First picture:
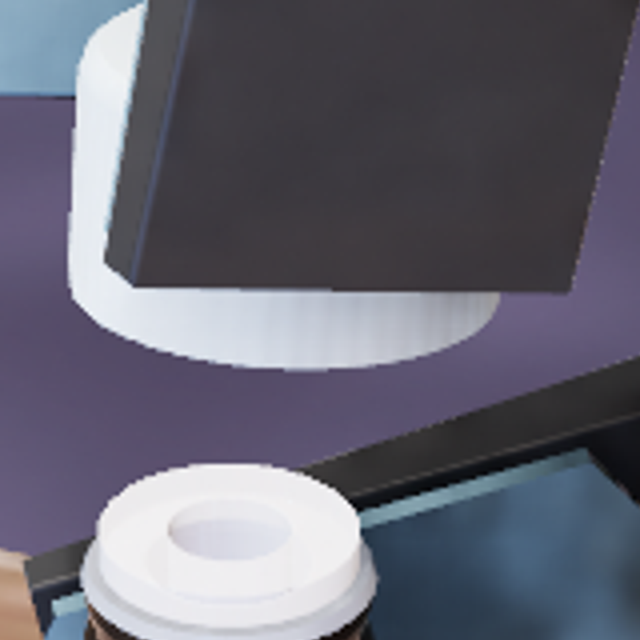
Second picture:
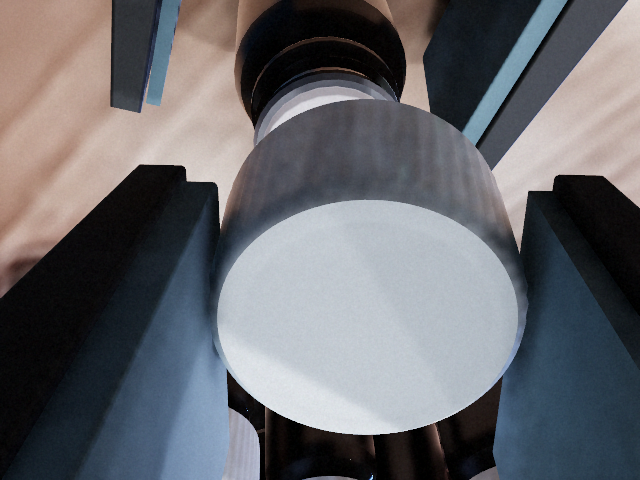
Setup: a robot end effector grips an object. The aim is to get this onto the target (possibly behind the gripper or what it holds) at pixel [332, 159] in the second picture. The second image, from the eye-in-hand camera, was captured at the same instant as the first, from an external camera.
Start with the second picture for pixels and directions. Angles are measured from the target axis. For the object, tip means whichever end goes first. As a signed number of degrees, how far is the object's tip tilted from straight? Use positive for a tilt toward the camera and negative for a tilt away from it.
-6°
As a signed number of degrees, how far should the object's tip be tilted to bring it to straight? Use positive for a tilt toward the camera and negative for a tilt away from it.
+6°
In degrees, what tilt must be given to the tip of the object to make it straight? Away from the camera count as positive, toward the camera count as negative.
-6°
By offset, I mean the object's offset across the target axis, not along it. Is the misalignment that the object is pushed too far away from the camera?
No
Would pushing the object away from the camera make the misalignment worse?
No
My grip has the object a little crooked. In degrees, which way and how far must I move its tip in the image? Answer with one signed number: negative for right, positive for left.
5°
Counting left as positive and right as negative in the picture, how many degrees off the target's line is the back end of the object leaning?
5°
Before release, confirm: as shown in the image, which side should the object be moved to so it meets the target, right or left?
Left
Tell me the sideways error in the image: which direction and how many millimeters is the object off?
Right, 2 mm
